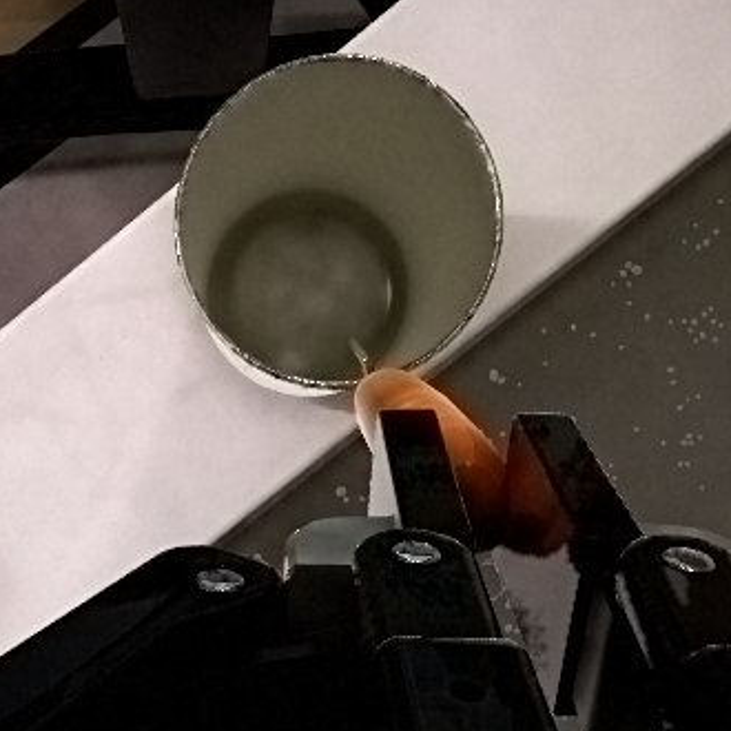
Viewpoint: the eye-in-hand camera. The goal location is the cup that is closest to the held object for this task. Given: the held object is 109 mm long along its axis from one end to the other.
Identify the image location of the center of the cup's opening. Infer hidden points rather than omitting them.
(338, 222)
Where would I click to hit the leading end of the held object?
(367, 373)
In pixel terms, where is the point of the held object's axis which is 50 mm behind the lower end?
(404, 420)
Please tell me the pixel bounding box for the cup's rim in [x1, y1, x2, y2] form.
[182, 60, 496, 381]
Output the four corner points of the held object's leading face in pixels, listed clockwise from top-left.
(348, 340), (354, 337), (385, 405), (379, 408)
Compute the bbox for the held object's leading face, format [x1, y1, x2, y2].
[348, 337, 385, 408]
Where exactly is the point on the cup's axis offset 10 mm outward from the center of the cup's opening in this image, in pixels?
(343, 212)
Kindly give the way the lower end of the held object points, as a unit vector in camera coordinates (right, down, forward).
[0.02, -0.33, 0.94]
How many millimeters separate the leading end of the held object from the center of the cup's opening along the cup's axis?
Unclear from nearly end-on: probably 0 to 25 mm. A side view would settle it.
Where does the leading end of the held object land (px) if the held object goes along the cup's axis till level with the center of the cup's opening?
(365, 374)
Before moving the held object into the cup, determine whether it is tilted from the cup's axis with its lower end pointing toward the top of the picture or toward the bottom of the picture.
up
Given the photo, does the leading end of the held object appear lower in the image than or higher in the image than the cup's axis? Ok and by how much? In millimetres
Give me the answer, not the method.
lower, 30.2 mm
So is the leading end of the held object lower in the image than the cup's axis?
yes
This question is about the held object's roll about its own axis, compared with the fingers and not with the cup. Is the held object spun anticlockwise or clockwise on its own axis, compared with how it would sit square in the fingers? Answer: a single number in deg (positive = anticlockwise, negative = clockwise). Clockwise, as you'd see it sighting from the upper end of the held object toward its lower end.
27.7
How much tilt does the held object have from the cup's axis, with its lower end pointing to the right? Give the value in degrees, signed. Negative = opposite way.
-1.0
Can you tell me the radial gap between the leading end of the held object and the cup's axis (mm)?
30.8 mm
